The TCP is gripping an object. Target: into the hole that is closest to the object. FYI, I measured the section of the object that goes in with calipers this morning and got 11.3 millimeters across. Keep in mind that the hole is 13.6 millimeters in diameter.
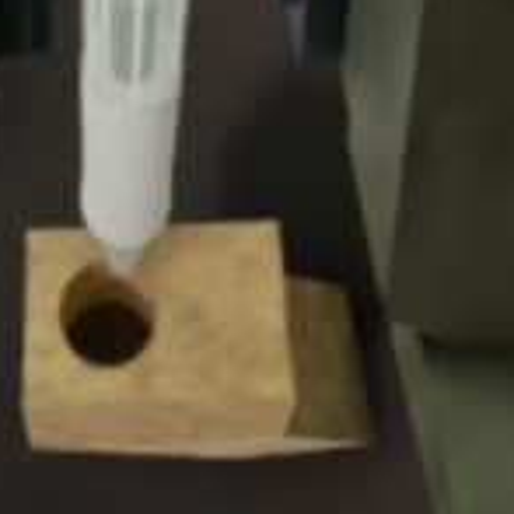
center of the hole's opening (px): (107, 311)
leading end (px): (123, 259)
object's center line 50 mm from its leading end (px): (131, 84)
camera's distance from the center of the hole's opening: 19.9 cm
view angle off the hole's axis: 16°
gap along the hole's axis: 0.1 cm
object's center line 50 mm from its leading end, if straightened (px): (123, 106)
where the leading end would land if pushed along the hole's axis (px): (123, 261)
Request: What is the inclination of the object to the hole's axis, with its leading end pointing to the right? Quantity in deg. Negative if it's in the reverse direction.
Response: -1
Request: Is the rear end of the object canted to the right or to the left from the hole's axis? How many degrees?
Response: right, 1°
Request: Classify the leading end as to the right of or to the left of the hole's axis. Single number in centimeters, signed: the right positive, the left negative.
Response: +0.2
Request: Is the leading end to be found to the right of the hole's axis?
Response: yes
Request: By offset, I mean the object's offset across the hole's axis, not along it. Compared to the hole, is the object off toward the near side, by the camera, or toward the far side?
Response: Toward the far side, 6 mm.
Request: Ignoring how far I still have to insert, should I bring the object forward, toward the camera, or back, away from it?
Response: I should bring it forward.
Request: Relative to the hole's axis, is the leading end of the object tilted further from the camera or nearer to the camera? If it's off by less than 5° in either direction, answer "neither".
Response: neither
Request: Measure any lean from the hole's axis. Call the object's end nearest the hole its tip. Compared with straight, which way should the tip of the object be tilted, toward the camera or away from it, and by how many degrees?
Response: Away from the camera, 3°
